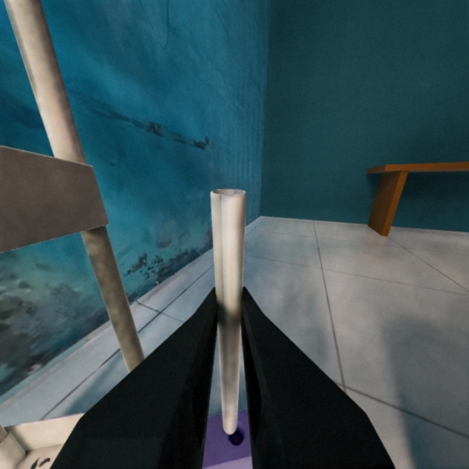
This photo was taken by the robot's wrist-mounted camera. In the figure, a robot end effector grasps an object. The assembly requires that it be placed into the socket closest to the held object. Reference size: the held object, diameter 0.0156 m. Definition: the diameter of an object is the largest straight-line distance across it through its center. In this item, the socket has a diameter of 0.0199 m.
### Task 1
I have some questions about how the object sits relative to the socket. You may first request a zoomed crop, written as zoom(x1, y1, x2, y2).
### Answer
zoom(180, 369, 280, 469)
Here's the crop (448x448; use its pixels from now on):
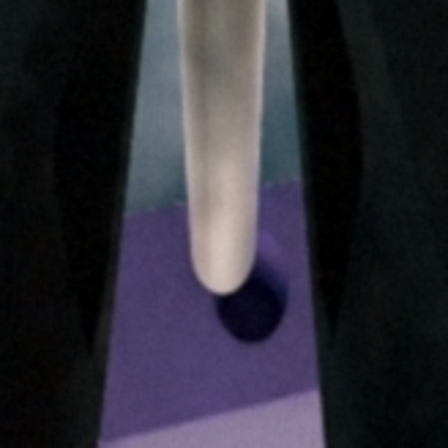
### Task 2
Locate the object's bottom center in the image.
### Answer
(223, 243)
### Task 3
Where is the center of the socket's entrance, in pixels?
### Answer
(250, 282)
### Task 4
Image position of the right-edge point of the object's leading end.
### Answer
(255, 242)
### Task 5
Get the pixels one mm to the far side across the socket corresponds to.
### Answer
5.8
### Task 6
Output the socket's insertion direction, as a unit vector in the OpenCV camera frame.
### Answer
[0.00, 0.95, 0.31]
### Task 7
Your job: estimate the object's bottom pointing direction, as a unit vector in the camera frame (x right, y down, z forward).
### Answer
[-0.01, 0.91, 0.42]
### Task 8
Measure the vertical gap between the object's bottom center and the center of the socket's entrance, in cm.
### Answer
2.5 cm
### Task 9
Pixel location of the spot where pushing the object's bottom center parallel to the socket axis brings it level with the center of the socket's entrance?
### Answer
(224, 300)
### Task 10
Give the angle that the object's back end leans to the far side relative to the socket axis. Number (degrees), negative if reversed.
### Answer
-6
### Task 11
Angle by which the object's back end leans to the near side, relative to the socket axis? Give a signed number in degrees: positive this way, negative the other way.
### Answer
6
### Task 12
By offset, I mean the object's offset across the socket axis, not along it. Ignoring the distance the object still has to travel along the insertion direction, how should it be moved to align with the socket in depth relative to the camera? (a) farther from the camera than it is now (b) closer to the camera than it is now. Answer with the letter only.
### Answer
a
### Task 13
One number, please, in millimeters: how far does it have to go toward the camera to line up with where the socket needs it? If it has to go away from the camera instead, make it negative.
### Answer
-3 mm
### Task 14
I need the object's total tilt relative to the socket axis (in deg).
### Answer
7°
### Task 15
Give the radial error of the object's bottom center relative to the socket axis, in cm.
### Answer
0.7 cm
